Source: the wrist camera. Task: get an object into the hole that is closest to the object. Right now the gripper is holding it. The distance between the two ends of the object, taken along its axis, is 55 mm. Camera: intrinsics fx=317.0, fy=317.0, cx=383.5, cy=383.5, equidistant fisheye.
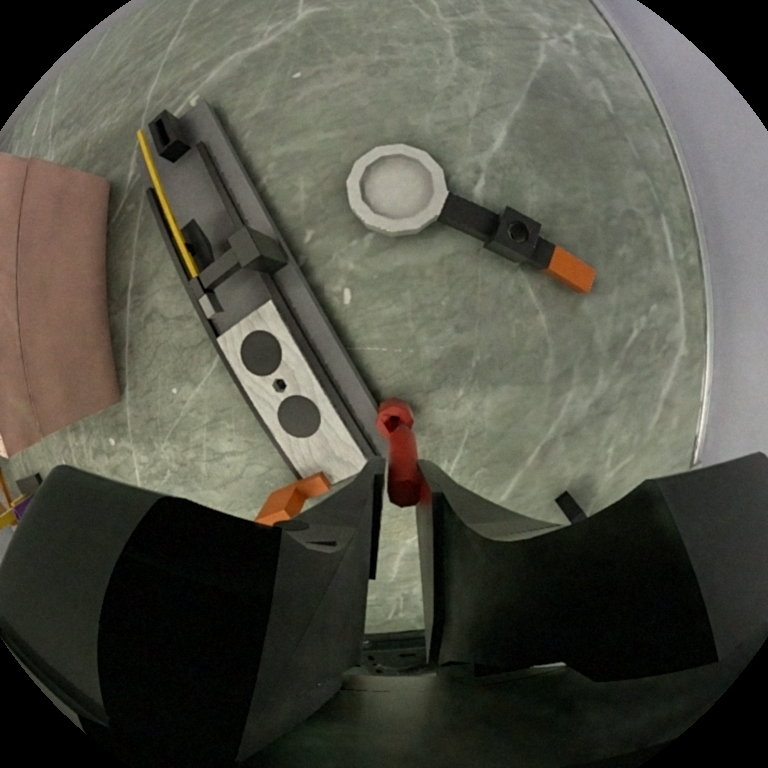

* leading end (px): [402, 427]
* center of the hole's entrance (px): [394, 423]
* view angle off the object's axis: 25 deg
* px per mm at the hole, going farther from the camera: 1.9
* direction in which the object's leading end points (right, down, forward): [0.03, -0.29, 0.96]
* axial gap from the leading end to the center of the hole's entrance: 1.2 mm
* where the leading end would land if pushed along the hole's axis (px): [402, 426]
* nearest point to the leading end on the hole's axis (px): [394, 424]

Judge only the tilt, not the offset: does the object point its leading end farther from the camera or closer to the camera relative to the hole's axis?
closer

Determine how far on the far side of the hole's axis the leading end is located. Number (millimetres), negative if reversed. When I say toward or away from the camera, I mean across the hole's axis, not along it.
1.8

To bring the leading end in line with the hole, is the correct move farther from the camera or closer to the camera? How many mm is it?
closer, 1.8 mm
